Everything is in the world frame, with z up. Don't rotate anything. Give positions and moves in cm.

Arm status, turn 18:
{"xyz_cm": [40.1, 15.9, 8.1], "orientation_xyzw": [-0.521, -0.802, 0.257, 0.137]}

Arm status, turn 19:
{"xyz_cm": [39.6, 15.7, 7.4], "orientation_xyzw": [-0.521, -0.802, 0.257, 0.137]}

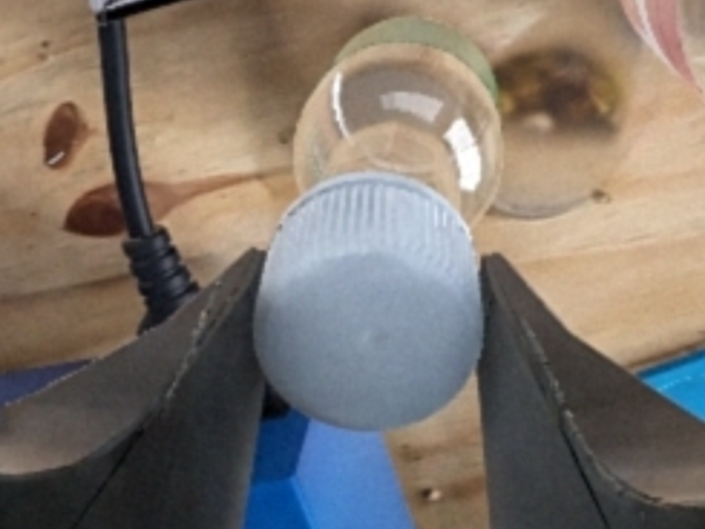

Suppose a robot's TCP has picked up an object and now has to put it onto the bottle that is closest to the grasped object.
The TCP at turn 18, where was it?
[40.1, 15.9, 8.1]

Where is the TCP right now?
[39.6, 15.7, 7.4]
